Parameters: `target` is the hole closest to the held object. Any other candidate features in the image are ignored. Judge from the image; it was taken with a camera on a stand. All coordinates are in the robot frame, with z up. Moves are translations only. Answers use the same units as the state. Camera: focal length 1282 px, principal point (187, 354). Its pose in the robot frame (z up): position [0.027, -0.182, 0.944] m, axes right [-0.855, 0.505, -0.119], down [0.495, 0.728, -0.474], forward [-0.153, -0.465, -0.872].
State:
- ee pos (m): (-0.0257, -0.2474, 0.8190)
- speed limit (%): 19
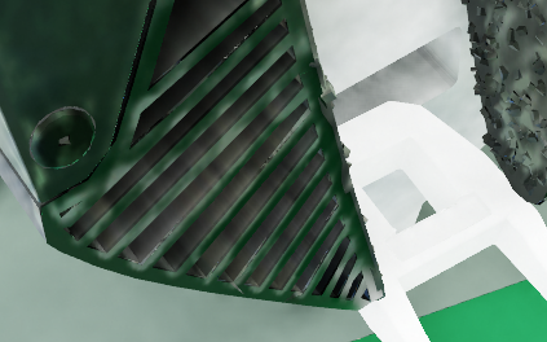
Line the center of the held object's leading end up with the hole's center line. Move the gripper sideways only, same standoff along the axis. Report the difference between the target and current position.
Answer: (-0.0045, 0.0000, -0.0001)
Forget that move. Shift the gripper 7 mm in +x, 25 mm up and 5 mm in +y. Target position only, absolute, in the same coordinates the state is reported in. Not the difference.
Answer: (-0.0187, -0.2424, 0.8440)
